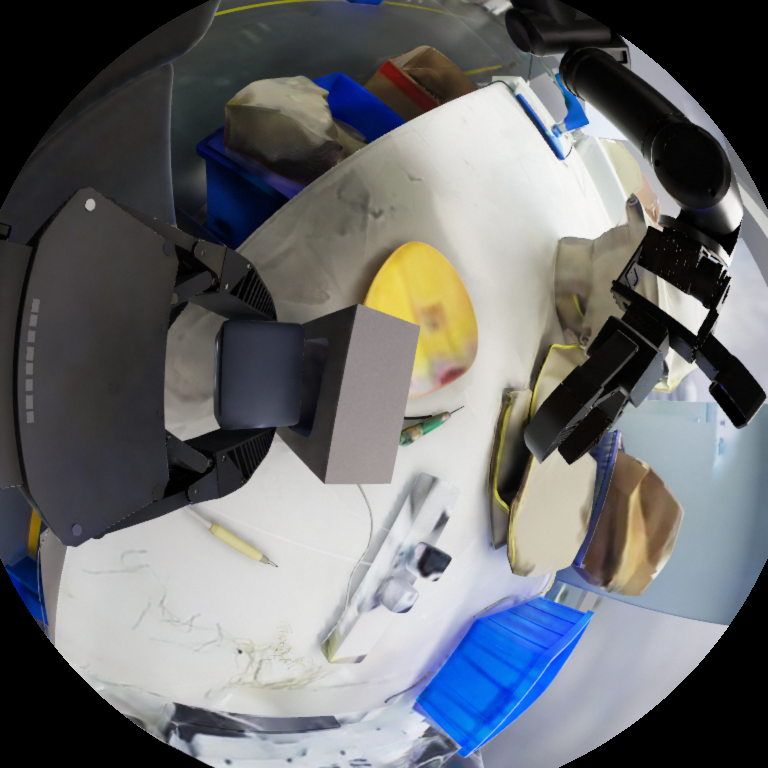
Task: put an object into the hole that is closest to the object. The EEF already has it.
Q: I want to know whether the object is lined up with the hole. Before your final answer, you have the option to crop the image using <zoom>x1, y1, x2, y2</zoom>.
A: <zoom>170, 290, 390, 510</zoom>
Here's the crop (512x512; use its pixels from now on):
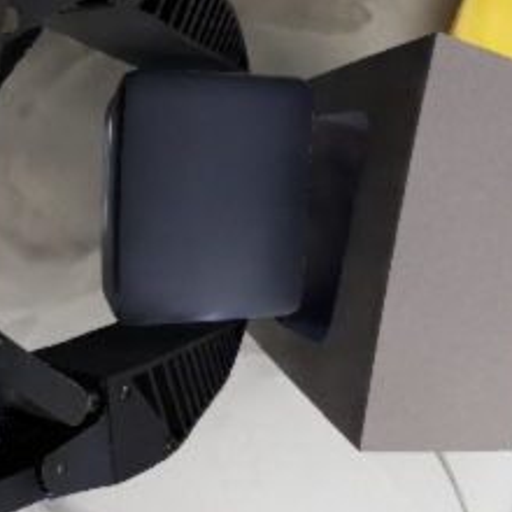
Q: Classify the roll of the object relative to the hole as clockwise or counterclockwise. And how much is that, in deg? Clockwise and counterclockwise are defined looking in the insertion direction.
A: 0.9° clockwise
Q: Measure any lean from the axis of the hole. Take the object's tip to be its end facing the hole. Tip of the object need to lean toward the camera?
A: Yes
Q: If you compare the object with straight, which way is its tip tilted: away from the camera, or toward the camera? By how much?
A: Away from the camera, 3.6 degrees
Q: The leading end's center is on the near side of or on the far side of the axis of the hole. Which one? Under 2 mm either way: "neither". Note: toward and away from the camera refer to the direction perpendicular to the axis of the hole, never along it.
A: neither
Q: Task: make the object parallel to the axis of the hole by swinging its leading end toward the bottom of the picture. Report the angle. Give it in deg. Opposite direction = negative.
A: 9.1
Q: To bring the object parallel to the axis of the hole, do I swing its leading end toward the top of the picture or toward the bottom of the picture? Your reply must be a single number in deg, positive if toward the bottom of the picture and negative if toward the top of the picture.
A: 9.1
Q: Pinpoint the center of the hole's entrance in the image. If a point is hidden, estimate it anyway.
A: (313, 223)
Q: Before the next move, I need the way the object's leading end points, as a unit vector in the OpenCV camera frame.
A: [0.80, 0.01, 0.60]
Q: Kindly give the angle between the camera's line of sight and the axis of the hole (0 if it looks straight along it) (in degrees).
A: 72.0
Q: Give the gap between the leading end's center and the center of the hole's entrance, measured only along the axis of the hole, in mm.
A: 11.8
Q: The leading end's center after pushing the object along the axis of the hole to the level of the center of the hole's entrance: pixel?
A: (317, 204)
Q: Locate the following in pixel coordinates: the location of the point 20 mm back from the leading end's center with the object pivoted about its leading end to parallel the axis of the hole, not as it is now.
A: (209, 183)
